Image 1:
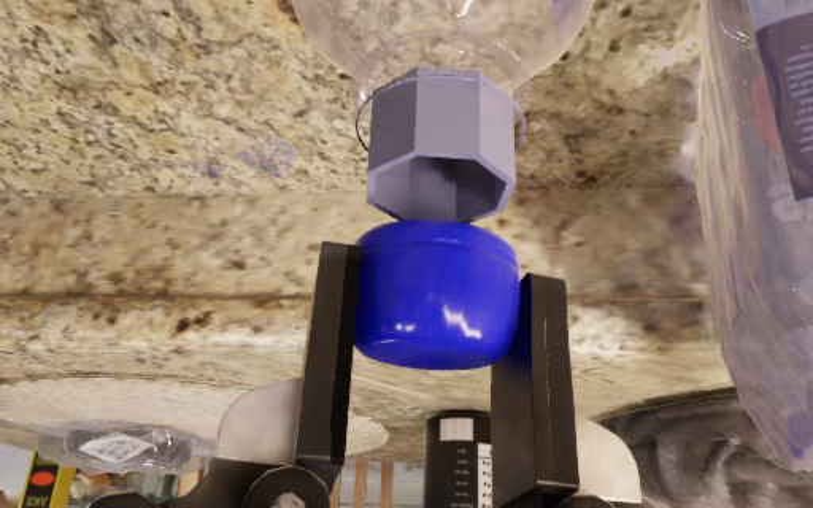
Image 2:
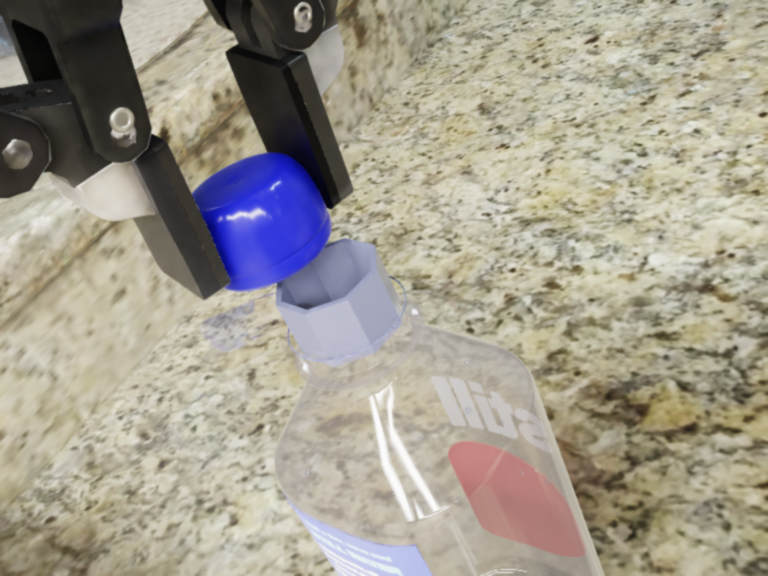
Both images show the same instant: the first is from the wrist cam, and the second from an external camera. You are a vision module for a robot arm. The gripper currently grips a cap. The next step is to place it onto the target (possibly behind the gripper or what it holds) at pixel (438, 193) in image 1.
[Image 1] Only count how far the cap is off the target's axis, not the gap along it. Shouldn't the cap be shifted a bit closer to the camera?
Yes
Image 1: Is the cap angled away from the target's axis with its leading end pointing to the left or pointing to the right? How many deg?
Right, 2°
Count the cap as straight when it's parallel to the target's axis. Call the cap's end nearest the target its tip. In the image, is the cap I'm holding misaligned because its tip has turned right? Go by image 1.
Yes
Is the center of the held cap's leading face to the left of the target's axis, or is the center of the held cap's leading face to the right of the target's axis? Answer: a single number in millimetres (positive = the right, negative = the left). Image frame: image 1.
-0.4
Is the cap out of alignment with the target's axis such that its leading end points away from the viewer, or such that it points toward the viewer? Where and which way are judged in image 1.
Toward
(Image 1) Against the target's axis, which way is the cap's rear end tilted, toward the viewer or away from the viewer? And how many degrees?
Away, 4°
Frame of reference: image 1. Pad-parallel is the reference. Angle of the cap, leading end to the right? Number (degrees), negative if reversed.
0
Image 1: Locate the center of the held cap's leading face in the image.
(434, 250)
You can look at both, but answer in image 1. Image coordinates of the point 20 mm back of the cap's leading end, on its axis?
(428, 354)
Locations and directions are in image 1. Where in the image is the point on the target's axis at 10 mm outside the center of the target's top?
(437, 245)
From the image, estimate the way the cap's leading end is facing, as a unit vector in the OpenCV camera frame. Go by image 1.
[0.08, -0.93, 0.36]
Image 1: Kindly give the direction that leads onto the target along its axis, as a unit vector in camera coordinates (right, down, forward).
[0.04, -0.90, 0.42]
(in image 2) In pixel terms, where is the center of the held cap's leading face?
(274, 253)
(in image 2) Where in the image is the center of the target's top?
(325, 274)
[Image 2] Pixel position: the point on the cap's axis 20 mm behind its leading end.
(236, 182)
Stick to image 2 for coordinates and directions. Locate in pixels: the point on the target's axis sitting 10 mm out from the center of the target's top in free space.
(308, 240)
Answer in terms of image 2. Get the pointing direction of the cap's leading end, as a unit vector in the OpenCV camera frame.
[0.37, 0.78, 0.51]
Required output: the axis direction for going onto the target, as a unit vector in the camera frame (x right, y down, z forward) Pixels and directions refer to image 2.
[0.34, 0.75, 0.57]
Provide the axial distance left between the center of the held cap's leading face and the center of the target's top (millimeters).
4.0 mm
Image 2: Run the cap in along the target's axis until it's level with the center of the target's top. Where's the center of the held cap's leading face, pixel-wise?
(281, 265)
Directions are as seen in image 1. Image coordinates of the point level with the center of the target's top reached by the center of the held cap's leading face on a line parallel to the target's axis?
(435, 232)
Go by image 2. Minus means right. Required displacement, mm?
-8.2 mm
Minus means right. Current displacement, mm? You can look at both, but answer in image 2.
8.2 mm
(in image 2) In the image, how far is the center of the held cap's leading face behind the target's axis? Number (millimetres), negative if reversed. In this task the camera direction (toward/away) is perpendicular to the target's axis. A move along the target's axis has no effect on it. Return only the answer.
12.4
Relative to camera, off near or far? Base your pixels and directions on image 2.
Far
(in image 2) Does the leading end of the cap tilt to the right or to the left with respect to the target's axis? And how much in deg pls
0°
